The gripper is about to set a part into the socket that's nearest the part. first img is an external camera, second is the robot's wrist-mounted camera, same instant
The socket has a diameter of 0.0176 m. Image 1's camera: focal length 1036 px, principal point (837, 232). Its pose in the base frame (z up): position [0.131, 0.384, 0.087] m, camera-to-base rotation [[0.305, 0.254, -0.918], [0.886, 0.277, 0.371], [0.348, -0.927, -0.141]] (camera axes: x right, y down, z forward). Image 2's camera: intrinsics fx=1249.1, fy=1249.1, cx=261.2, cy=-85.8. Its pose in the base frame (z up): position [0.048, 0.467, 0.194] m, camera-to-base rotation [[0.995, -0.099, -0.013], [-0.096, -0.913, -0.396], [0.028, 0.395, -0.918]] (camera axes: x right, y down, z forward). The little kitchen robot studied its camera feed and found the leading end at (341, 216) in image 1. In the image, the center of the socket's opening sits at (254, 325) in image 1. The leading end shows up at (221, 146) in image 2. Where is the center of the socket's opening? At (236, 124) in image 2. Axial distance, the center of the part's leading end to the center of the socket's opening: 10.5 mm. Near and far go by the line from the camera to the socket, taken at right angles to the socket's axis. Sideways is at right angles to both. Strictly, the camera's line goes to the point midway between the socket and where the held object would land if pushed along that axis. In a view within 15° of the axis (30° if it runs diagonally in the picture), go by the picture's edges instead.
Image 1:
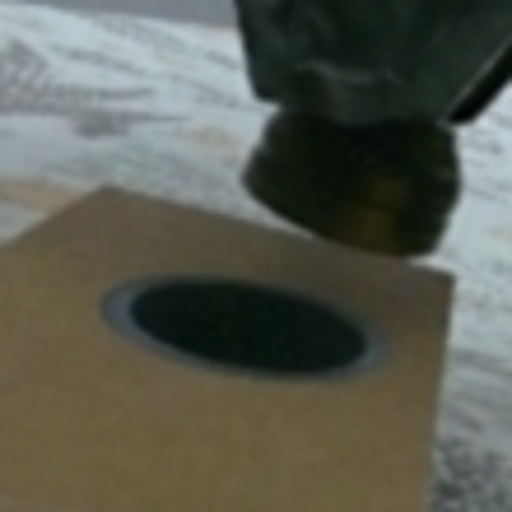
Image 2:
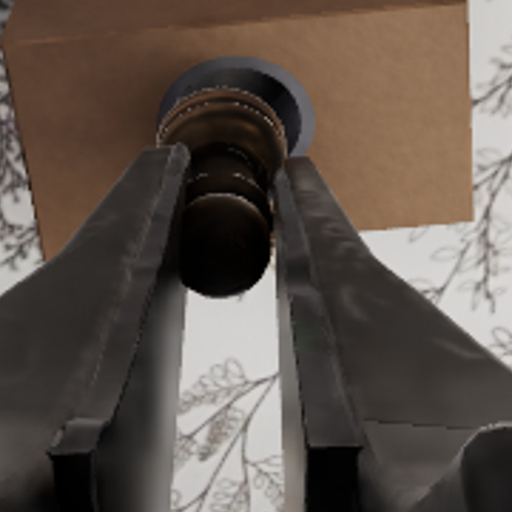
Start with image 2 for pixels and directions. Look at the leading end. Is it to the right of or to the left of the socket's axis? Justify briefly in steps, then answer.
Leading end at (221, 146), socket at (236, 124)
Gap along the axis ≈ 10.5 mm
Pushed straight in, it lands at (221, 101)
Its miss has a component of 14.6 px left
Scale that way ≈ 7.44 px/mm
Offset = 14.6 / 7.44 = 2.0 mm
=> Left
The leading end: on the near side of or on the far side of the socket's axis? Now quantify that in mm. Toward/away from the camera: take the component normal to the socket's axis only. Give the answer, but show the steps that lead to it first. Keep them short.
Image 2: leading end at (221, 146), socket at (236, 124)
Image 1: leading end at (341, 216), socket at (254, 325)
Let g be the gap along the axis, d the offset away from image 2's camera, and s the offset to the right in image 2
s ≈ -2.0 mm
In image 2 it looks 2.6 mm out along the axis: 0.54 g + 0.84 d + 0.01 s = 2.6
In image 1 it looks 10.2 mm out along the axis: 0.93 g + 0.07 d - 0.36 s = 10.2
Solving: g = 10.5 mm, d = -3.6 mm
=> Near side, 3.6 mm
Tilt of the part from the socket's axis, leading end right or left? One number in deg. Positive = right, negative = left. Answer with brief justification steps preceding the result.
Leading end at (221, 146)
20 mm back along its center line: (220, 228)
If it were straight, that would be at (220, 247)
The difference has a component of 0.4 px left
At about 9.01 px/mm, that's 0.4 / 9.01 = 0.0 mm
Its rear end leans asin(0.0 / 20) = 0° that way
=> 0
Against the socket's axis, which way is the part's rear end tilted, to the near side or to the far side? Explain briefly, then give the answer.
Leading end at (221, 146)
20 mm back along its center line: (220, 228)
If it were straight, that would be at (220, 247)
The difference has a component of 18.1 px to the near side
At about 7.35 px/mm, that's 18.1 / 7.35 = 2.5 mm
Its rear end leans asin(2.5 / 20) = 7° that way, so its leading end points to the far side
=> Near side
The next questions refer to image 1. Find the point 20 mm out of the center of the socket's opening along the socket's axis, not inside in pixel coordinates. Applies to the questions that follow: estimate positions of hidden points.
(321, 97)
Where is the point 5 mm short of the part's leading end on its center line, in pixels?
(366, 163)
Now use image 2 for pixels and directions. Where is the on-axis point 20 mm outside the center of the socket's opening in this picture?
(237, 216)
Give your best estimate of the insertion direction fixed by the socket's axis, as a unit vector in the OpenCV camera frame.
[-0.03, -0.40, 0.92]
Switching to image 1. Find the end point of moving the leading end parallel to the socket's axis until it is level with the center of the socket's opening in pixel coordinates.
(307, 330)
